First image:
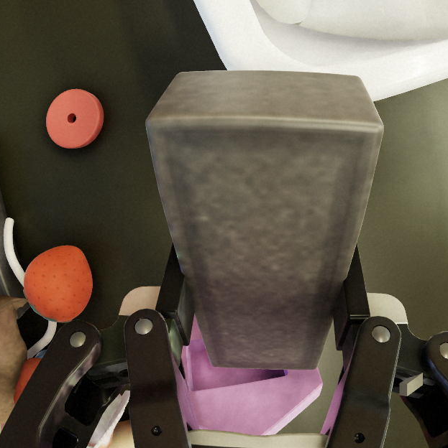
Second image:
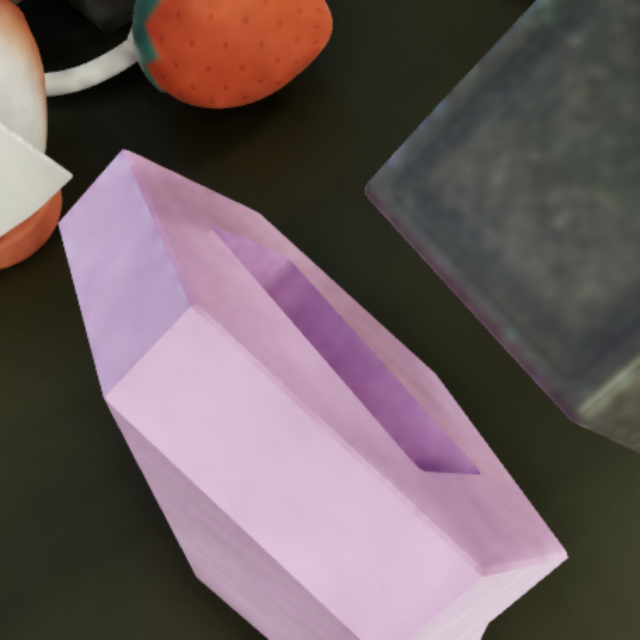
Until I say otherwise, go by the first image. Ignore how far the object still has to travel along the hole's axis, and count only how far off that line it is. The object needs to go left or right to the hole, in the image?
Left
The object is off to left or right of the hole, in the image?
Right
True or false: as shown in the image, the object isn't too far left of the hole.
True
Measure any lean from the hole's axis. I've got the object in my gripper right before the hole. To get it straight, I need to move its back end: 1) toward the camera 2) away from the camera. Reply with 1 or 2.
2
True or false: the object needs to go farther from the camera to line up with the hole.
True
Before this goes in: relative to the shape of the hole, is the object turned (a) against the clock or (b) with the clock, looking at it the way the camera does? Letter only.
b
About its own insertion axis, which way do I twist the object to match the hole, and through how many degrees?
Counterclockwise, through 13.0 degrees.
